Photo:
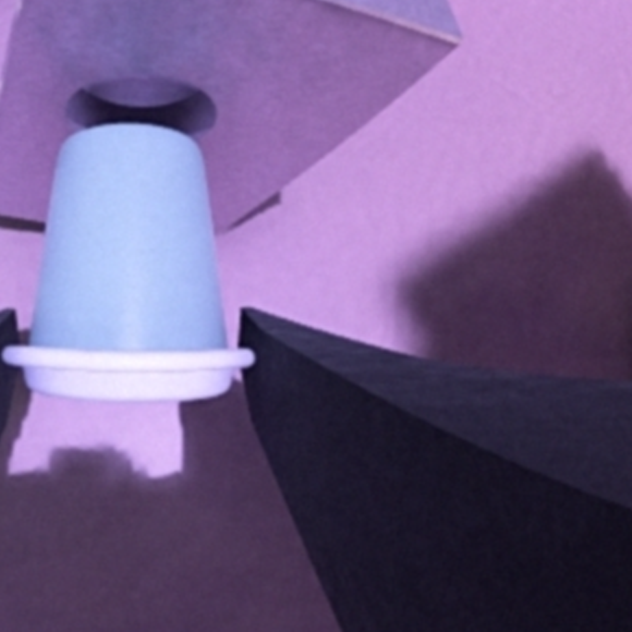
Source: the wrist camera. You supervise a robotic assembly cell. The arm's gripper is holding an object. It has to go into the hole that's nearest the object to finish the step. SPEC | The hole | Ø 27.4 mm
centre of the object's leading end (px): (130, 149)
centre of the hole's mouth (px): (140, 117)
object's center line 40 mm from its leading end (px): (127, 384)
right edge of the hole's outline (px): (216, 119)
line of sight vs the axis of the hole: 59.6 degrees
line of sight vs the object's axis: 68.0 degrees
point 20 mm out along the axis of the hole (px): (138, 223)
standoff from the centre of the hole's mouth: 6 mm
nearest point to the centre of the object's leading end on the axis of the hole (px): (140, 148)
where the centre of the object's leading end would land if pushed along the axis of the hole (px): (131, 118)

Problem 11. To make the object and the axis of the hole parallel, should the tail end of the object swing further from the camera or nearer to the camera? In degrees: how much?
nearer, 5.1 degrees

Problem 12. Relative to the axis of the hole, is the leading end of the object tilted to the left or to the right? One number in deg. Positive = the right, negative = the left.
-0.8

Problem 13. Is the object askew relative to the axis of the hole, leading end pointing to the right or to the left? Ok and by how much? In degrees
left, 0.8 degrees
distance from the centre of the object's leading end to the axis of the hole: 2 mm
